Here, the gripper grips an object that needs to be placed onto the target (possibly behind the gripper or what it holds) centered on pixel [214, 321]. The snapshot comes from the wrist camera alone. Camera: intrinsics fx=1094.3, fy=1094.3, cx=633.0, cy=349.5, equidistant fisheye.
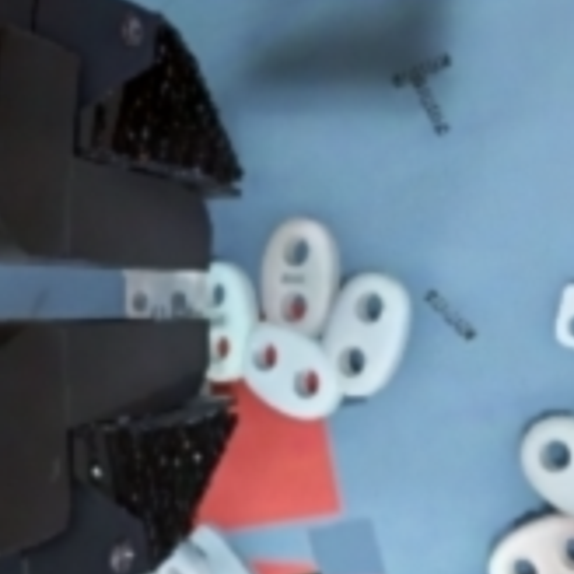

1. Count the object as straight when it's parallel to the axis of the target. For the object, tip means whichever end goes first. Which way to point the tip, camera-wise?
Away from the camera.
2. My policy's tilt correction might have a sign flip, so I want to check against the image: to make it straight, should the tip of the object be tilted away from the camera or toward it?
The tip should be tilted away from the camera.
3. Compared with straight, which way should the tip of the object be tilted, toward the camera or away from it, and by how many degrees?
Away from the camera, 8°
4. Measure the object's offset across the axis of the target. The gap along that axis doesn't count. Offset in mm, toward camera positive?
-8.7 mm
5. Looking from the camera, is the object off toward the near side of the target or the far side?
Far side
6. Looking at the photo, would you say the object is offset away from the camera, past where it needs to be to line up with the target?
Yes
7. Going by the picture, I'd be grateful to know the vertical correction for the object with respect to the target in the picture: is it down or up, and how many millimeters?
Down, 4.3 mm
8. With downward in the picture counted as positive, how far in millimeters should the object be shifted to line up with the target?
+4.3 mm
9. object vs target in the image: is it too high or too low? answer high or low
high
